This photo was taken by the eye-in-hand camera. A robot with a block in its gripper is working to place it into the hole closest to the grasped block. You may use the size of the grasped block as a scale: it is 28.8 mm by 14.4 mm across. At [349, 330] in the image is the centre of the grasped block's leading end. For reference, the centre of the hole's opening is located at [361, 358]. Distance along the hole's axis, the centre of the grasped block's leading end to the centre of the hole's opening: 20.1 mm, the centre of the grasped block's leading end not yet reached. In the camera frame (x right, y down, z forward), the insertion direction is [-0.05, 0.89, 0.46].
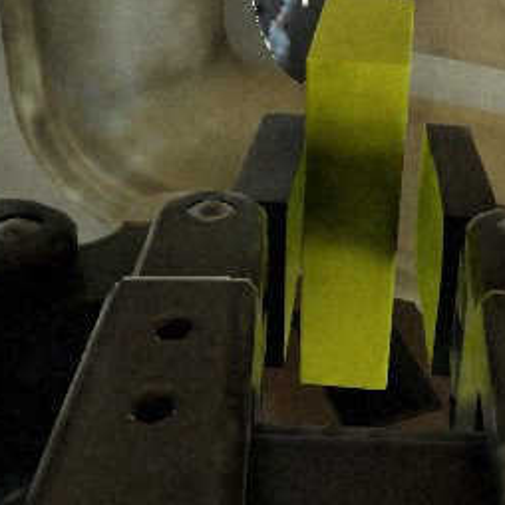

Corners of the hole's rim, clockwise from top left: [292, 317], [373, 298], [438, 403], [347, 430]
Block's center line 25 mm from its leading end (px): [355, 212]
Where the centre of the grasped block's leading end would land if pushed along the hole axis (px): [346, 412]
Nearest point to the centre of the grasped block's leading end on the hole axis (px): [365, 279]
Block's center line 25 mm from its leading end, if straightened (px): [355, 214]
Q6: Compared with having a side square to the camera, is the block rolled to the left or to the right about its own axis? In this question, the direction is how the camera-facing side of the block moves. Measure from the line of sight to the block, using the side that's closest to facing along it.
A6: Left
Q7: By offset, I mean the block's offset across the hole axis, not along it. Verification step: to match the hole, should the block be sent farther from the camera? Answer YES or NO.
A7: YES
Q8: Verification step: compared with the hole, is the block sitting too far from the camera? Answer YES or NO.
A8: NO
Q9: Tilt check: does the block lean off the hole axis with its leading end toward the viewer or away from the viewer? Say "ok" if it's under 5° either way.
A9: ok
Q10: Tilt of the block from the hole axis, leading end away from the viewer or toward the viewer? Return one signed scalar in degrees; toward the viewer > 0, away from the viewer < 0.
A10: 1
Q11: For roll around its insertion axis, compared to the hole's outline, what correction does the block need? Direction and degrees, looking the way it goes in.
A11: Counterclockwise 26°
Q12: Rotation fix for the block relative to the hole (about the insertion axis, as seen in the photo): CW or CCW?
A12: CCW
